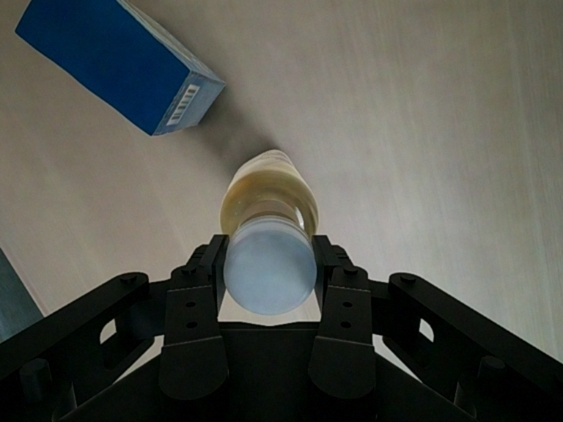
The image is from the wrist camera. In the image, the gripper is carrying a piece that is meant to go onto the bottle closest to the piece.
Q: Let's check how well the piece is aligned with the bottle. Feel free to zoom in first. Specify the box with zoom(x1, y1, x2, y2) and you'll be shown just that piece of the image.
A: zoom(190, 170, 320, 300)
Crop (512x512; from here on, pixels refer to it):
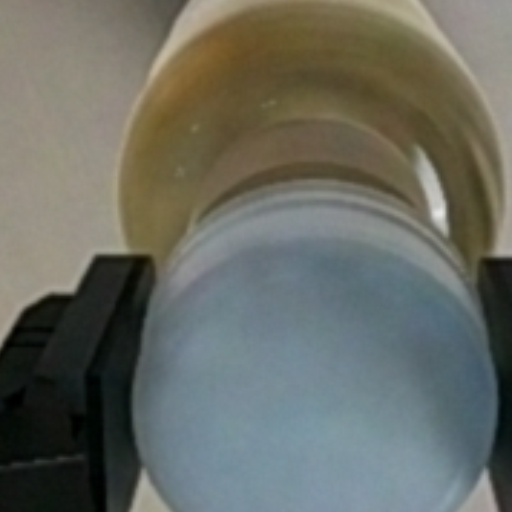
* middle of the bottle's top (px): x=312, y=295
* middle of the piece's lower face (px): x=315, y=340
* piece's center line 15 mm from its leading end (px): x=315, y=398
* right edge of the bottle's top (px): x=450, y=294
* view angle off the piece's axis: 25 degrees
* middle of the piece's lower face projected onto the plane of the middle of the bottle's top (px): x=315, y=312
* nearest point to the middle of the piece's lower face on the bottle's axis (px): x=312, y=322

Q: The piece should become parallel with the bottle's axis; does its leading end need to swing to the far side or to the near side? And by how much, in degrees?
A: 2 degrees to the far side

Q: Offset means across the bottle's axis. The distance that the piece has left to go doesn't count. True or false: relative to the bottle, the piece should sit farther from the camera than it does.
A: False

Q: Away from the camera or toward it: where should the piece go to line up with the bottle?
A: Toward it
